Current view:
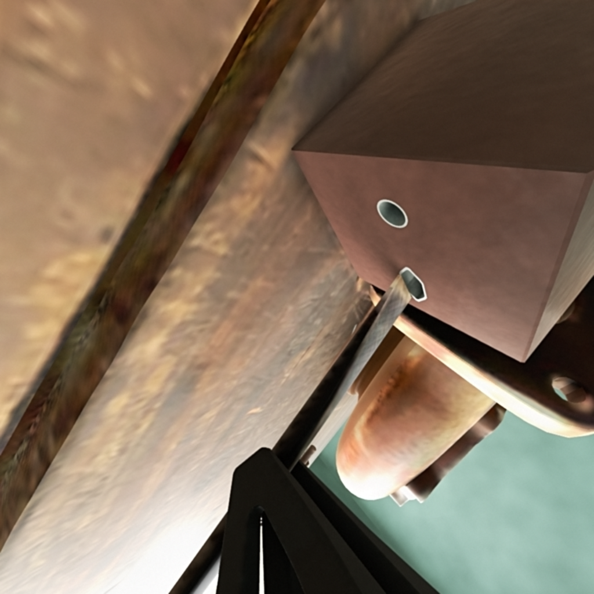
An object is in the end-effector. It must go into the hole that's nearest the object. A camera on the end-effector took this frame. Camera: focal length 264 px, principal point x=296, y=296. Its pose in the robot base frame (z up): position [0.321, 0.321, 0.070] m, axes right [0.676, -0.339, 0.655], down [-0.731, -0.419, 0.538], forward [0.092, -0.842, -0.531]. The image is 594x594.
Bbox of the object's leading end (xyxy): [397, 274, 412, 298]
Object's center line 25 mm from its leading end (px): x=366, y=341
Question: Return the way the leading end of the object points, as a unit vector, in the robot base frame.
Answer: [1.00, 0.05, -0.08]
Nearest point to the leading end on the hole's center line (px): x=411, y=287
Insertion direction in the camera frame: [0.68, -0.73, 0.09]
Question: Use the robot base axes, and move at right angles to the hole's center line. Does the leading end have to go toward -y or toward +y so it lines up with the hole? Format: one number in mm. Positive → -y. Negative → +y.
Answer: -2.3
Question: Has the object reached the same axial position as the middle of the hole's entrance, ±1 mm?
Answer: Yes
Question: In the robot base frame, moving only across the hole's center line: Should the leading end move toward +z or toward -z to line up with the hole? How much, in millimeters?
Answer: +z, 2.4 mm
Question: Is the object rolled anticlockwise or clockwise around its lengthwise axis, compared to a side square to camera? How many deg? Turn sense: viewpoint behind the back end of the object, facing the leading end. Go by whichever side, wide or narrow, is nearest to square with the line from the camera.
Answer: Anticlockwise, 28.4°
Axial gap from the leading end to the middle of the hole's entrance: 0.9 mm
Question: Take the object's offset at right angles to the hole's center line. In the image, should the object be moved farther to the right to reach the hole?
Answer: Yes
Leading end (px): x=405, y=286
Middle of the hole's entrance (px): x=412, y=285
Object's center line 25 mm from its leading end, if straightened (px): x=361, y=337
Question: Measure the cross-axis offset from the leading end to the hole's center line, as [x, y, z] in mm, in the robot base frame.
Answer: [0.0, 2.3, 2.4]
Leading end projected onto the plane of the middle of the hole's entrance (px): x=406, y=285
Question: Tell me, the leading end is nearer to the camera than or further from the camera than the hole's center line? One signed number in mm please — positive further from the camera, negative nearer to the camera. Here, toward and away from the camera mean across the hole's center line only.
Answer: 2.9
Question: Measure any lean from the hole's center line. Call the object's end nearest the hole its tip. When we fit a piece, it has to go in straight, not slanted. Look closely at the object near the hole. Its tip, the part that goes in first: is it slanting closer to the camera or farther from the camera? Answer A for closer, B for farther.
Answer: A
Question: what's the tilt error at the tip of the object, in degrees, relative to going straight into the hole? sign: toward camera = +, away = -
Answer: +1.7°
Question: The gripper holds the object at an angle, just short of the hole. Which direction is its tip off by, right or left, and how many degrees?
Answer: Left, 5.3 degrees
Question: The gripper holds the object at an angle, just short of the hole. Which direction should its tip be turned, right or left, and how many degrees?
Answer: Right, 5.3 degrees
